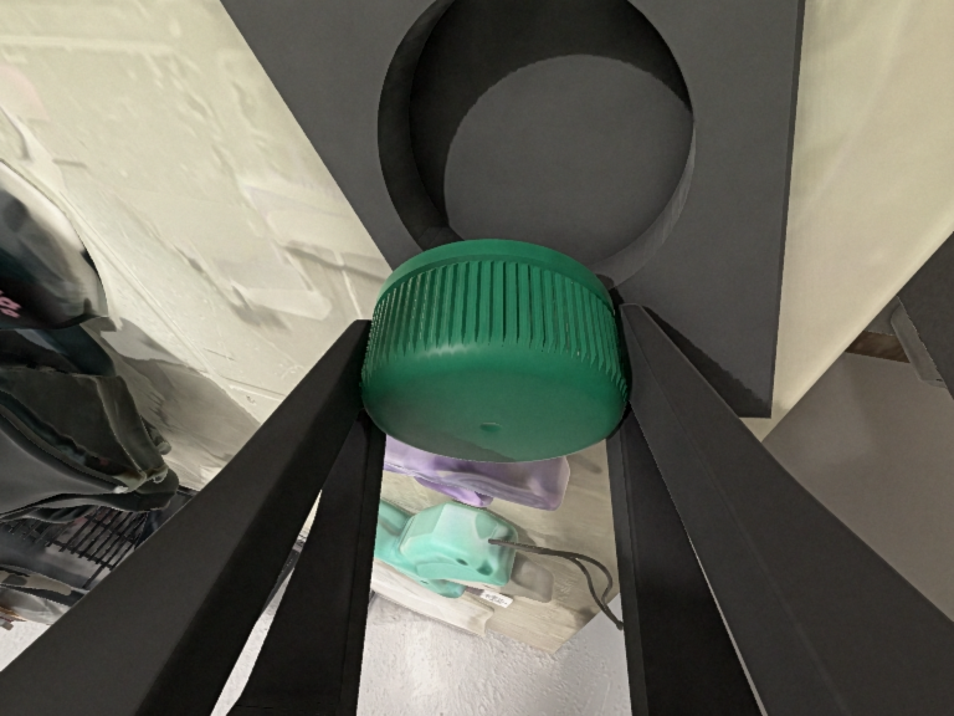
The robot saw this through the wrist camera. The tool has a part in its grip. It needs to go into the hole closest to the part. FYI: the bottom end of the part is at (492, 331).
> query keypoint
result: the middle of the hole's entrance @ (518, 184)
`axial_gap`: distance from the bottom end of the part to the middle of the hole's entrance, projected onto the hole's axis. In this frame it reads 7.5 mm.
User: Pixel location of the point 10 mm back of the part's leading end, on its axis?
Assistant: (490, 377)
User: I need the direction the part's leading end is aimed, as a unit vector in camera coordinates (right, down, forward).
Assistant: [0.06, -0.84, 0.54]
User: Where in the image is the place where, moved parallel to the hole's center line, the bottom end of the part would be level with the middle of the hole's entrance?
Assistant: (504, 305)
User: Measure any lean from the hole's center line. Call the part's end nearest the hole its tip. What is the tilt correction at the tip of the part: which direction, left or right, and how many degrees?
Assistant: Right, 18°
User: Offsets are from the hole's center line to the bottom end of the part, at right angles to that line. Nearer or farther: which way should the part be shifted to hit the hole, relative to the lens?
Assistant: Nearer
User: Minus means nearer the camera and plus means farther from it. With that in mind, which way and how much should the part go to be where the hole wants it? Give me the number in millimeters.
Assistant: -23.2 mm
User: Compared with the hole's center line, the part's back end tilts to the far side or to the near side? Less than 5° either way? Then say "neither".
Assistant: neither
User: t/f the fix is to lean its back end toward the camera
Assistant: true
